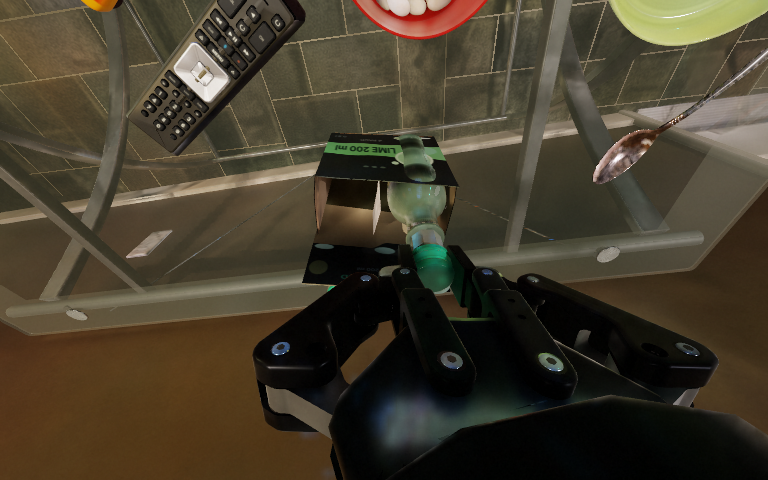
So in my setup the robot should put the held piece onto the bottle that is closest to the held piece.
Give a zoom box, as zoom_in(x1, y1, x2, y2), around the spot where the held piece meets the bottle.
zoom_in(380, 200, 480, 300)
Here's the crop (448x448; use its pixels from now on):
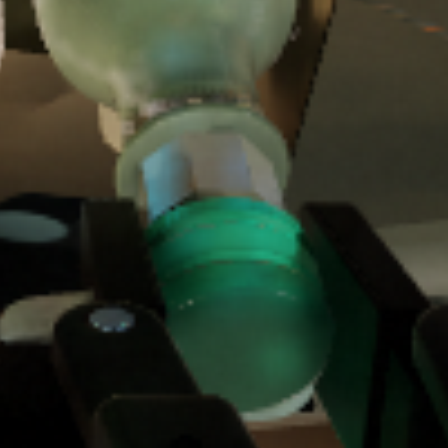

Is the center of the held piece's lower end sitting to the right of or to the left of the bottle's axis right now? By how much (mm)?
Left, 0.4 mm

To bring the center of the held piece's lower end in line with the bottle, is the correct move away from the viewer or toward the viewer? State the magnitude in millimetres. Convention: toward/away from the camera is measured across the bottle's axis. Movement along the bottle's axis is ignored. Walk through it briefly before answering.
Leading end at [218, 265], bottle at [216, 241]
Gap along the axis ≈ 6.5 mm
Pushed straight on, it lands at [211, 234]
Its miss has a component of 8.5 px toward the viewer
Scale that way ≈ 5.09 px/mm
Offset = 8.5 / 5.09 = 1.7 mm
Answer: Away, 1.7 mm

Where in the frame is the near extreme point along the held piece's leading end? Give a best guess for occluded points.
[203, 197]

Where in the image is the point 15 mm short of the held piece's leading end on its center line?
[233, 348]

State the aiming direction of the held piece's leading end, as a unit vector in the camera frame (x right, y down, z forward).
[-0.01, -0.65, 0.76]
